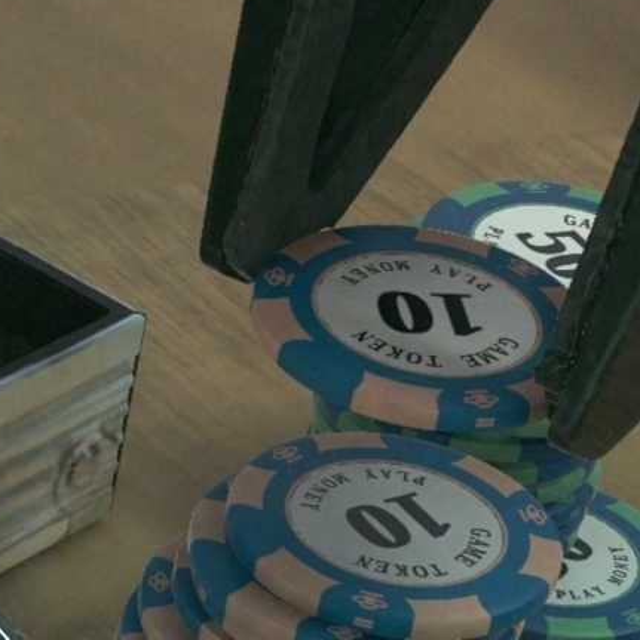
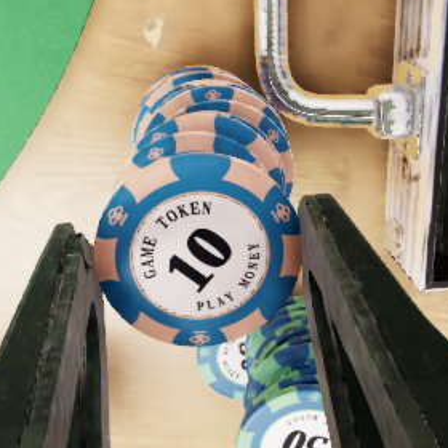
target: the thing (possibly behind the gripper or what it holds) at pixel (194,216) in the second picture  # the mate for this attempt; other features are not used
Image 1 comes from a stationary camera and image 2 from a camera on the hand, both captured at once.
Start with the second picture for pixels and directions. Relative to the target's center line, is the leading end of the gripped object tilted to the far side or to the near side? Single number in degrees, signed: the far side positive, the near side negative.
1

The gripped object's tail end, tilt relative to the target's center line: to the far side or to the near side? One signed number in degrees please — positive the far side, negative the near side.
-1

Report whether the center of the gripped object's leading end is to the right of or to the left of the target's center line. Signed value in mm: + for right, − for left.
0.0

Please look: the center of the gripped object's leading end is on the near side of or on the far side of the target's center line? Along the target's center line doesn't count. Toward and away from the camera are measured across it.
near side

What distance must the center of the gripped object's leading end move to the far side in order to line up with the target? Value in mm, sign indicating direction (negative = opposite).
3.9
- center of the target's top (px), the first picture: [397, 520]
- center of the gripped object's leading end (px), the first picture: [422, 337]
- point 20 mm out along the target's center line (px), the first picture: [429, 376]
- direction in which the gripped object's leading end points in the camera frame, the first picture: [-0.18, 0.86, 0.48]
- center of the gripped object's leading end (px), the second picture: [199, 250]
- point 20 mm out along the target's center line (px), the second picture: [199, 253]
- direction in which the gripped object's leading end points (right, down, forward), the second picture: [-0.08, -0.34, 0.94]
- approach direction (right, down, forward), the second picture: [-0.08, -0.36, 0.93]
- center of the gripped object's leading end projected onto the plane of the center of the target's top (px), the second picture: [192, 200]
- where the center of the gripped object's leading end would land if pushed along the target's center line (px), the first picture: [379, 533]
